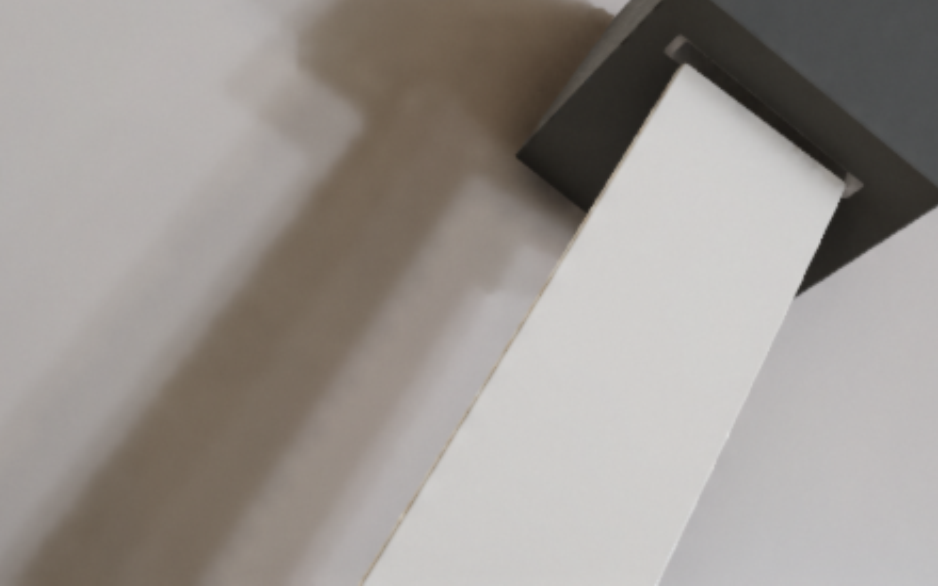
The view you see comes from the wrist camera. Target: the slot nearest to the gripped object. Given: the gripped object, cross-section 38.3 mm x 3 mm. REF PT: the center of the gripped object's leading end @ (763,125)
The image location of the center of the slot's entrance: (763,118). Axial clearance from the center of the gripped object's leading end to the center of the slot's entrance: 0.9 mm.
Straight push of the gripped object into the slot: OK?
Yes. It's lined up and straight, so guide it straight in.
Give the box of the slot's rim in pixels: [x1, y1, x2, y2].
[670, 40, 857, 193]
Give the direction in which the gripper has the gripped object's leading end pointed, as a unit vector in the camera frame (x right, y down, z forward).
[0.42, -0.68, 0.61]
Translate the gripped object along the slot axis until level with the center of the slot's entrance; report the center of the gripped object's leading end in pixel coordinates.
(765,122)
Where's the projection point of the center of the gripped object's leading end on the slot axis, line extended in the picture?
(762,121)
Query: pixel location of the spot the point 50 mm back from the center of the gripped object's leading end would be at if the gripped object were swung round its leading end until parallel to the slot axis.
(653,320)
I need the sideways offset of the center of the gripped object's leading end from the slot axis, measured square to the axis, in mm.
0.9 mm
